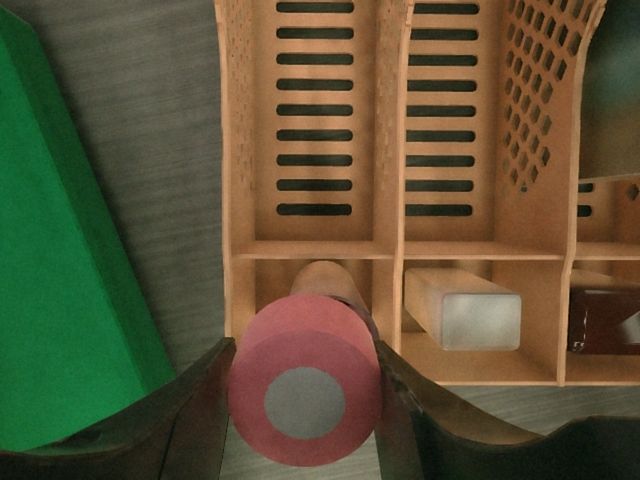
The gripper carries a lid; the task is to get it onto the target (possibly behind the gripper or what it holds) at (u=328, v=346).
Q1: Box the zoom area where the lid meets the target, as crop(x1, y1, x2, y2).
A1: crop(170, 160, 450, 440)
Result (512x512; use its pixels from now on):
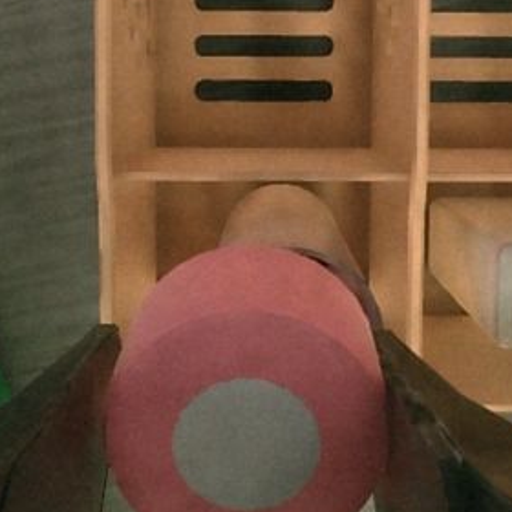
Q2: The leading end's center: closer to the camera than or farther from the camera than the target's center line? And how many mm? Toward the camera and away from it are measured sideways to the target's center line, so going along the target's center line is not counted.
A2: 6 mm closer
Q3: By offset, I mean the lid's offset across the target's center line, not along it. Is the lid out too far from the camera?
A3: No
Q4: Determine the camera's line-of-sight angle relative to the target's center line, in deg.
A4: 18
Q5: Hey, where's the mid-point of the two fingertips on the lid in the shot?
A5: [249, 318]
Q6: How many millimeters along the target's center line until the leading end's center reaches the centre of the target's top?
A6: 30 mm
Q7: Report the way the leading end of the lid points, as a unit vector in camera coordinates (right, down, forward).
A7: [-0.01, -0.22, 0.98]
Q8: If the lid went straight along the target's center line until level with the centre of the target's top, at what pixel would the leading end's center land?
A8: [253, 313]
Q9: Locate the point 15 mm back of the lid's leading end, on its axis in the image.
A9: [248, 408]
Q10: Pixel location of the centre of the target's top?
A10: [290, 340]
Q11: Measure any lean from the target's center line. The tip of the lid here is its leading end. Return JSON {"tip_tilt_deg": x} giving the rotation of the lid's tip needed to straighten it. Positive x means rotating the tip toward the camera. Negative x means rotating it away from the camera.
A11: {"tip_tilt_deg": -9}
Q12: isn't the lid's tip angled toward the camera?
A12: yes
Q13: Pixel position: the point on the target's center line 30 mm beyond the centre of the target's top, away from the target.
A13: [295, 394]
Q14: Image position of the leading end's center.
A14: [250, 362]
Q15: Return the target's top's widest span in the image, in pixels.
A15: 191
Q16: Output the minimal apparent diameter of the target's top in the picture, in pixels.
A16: 184
